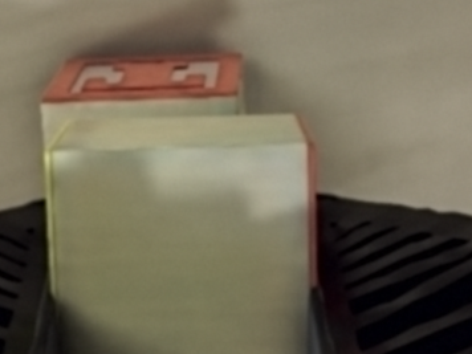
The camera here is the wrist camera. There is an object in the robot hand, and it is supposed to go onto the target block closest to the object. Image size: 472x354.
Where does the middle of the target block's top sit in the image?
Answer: (144, 193)
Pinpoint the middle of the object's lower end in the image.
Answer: (187, 227)
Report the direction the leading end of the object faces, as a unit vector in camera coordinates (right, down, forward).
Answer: [-0.03, -0.16, 0.99]
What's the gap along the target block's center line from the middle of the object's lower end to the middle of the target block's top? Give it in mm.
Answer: 29.3 mm
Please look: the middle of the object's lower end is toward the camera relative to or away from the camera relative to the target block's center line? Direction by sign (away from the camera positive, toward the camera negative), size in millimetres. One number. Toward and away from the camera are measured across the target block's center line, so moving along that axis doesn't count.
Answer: -6.0
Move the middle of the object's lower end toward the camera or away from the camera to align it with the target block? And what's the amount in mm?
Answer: away, 6.0 mm
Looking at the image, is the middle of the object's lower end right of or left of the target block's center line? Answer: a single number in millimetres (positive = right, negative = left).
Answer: +6.9
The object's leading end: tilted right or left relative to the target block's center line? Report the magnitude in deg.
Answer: left, 1 degree
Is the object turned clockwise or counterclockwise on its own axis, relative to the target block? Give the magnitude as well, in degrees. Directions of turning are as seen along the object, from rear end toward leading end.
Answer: clockwise, 1 degree
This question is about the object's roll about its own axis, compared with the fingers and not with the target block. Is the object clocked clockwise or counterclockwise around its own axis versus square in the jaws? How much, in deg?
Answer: clockwise, 1 degree
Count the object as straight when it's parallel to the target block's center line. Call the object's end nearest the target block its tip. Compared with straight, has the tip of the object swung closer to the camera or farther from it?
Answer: farther
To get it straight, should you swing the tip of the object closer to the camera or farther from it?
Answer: closer
